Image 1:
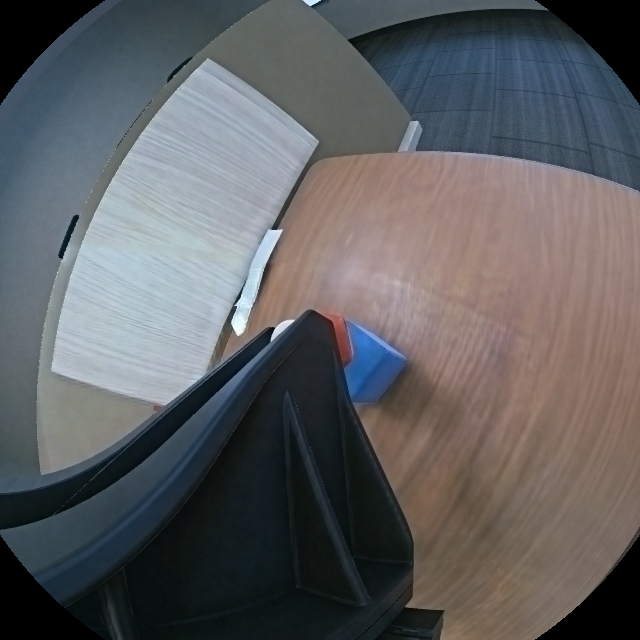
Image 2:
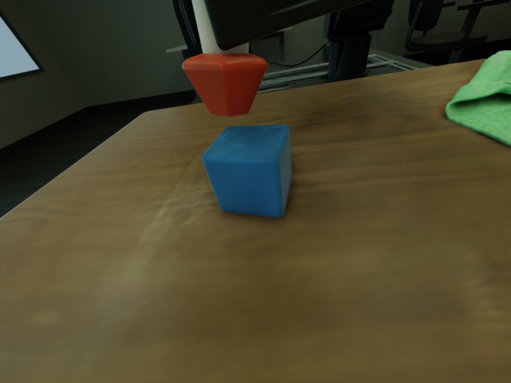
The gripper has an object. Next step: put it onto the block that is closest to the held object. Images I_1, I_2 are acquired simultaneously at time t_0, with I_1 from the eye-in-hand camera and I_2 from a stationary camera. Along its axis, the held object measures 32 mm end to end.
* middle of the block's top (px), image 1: (345, 360)
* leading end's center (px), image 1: (338, 347)
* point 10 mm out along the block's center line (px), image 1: (333, 356)
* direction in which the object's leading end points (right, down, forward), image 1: [0.56, 0.10, 0.82]
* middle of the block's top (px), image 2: (246, 138)
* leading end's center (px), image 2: (230, 111)
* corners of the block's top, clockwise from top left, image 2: (226, 125), (290, 122), (277, 158), (197, 157)
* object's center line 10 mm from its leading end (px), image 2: (228, 81)
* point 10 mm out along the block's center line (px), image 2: (242, 113)
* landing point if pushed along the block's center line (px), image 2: (236, 139)
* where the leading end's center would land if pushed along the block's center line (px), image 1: (351, 351)
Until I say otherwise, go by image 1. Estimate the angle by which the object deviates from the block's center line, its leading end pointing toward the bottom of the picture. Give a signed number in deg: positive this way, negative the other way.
-9
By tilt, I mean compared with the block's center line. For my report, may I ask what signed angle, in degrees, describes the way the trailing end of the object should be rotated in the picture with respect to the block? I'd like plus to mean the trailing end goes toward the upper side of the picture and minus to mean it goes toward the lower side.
+9°
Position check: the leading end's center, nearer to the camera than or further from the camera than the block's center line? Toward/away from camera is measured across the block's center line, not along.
nearer
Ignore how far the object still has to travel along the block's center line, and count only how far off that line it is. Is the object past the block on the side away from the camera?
No
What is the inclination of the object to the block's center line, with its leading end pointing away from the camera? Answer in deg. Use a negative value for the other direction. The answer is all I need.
5
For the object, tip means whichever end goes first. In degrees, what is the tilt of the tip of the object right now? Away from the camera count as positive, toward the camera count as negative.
+5°
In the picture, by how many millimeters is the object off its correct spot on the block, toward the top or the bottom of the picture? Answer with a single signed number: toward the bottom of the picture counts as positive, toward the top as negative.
-4.3 mm
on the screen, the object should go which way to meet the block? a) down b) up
a
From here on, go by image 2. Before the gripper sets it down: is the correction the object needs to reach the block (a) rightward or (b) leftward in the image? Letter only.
a
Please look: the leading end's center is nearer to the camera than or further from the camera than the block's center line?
further
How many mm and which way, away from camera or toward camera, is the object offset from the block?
1.7 mm away from the camera.
